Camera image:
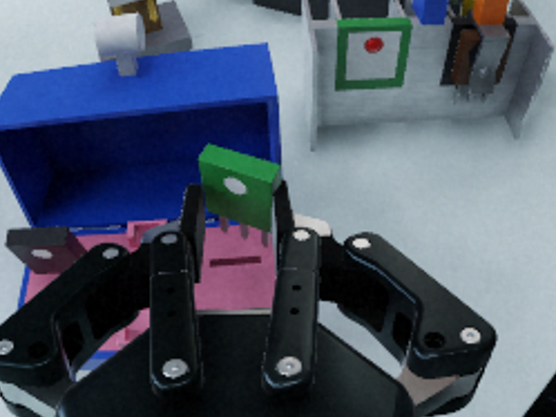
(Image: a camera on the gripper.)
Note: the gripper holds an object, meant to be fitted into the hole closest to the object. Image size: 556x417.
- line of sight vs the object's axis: 32°

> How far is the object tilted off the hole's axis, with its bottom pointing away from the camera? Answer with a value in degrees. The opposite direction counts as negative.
-1

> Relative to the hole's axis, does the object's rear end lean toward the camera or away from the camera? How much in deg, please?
1° away
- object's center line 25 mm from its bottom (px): [242, 207]
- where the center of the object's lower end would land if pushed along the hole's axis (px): [247, 257]

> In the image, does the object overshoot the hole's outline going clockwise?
Yes.
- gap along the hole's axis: 16 mm

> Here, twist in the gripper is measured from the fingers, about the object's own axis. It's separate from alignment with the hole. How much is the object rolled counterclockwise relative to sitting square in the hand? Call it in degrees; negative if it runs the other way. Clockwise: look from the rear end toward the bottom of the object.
-26
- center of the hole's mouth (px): [235, 261]
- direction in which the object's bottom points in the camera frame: [0.11, 0.69, 0.71]
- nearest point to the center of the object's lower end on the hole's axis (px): [231, 244]
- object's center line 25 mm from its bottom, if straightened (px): [241, 208]
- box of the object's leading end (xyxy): [223, 230, 268, 249]
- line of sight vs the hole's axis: 29°
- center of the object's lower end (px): [245, 239]
